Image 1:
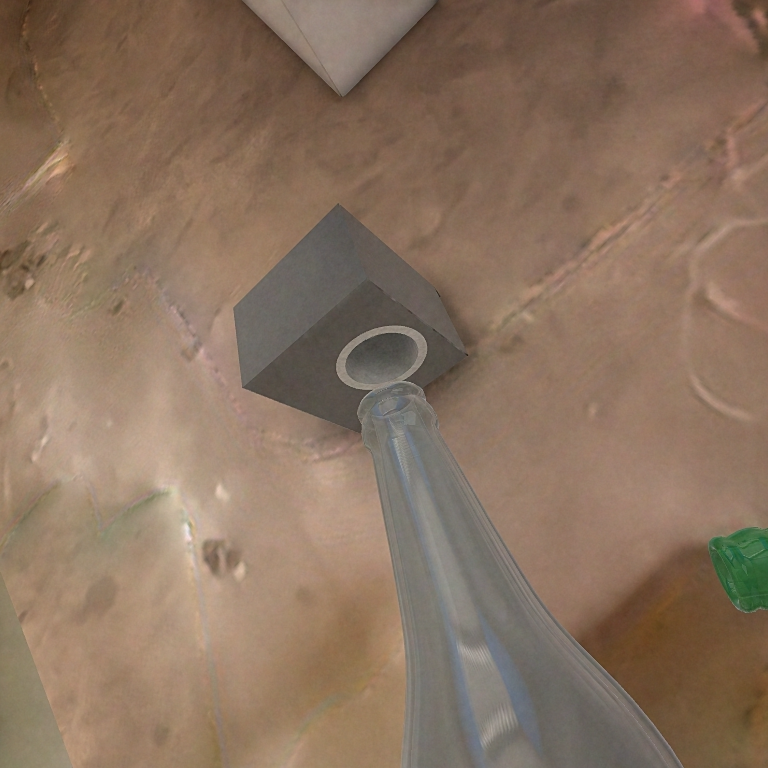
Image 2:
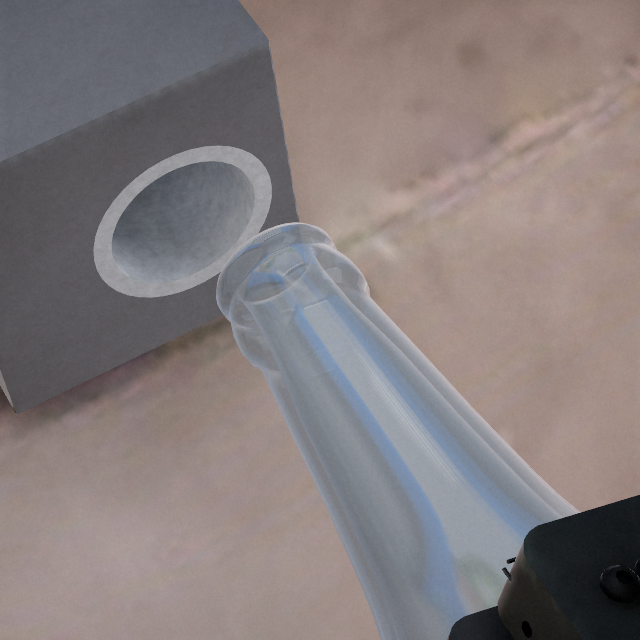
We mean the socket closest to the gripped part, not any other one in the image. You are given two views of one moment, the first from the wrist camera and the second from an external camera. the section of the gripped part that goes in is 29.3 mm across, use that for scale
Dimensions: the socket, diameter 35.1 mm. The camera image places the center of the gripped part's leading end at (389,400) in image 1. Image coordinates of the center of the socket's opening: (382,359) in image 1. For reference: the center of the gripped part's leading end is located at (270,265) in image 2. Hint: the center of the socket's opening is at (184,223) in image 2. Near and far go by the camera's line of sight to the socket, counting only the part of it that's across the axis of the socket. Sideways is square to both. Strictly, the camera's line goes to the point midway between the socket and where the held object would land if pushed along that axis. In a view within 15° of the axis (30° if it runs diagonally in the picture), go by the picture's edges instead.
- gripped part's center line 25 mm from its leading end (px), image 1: (409,456)
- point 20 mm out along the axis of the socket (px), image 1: (394,393)
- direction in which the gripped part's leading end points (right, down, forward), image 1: [-0.29, -0.78, 0.55]
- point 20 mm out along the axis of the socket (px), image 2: (224,282)
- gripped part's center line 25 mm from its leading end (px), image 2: (327,351)
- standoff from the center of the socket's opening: 34.7 mm
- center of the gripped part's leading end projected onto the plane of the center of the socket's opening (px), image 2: (196,161)
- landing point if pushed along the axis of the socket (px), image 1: (367,337)
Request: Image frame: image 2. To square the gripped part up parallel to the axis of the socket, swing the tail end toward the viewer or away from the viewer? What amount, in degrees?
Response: 3 deg toward
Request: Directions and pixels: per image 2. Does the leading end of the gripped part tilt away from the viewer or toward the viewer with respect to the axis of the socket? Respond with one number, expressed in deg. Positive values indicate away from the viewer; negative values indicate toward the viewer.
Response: -3
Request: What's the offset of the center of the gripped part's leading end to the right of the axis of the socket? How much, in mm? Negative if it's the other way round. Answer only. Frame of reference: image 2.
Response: 10.0
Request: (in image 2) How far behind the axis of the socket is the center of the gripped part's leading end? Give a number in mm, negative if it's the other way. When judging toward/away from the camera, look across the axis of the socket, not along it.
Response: -15.0
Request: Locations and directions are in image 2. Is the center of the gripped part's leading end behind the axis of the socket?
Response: no
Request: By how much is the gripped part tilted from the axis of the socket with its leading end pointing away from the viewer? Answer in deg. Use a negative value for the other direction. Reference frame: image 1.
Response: -3
